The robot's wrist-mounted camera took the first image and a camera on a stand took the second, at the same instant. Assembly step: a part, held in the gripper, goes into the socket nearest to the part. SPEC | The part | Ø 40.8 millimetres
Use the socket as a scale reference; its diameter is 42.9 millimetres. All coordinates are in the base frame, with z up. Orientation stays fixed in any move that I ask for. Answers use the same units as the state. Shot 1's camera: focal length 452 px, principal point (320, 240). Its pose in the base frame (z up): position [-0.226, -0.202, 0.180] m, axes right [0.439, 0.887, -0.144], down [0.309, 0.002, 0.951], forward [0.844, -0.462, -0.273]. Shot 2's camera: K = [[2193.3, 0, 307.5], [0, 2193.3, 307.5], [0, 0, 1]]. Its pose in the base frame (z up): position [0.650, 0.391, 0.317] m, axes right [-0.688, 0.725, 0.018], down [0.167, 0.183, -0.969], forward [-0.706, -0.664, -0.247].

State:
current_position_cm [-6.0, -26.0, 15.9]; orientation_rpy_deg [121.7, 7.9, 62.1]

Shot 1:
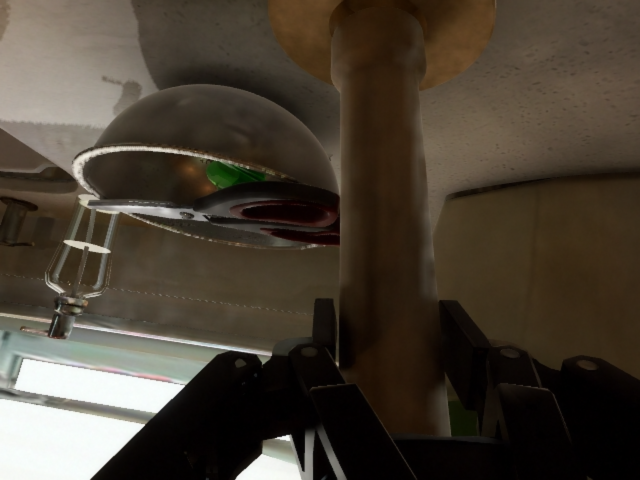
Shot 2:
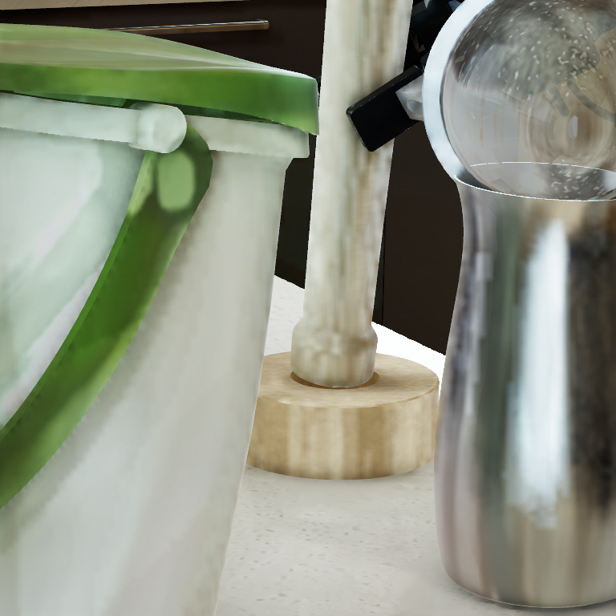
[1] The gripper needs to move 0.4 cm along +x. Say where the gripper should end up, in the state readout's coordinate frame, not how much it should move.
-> [-5.6, -26.0, 15.9]
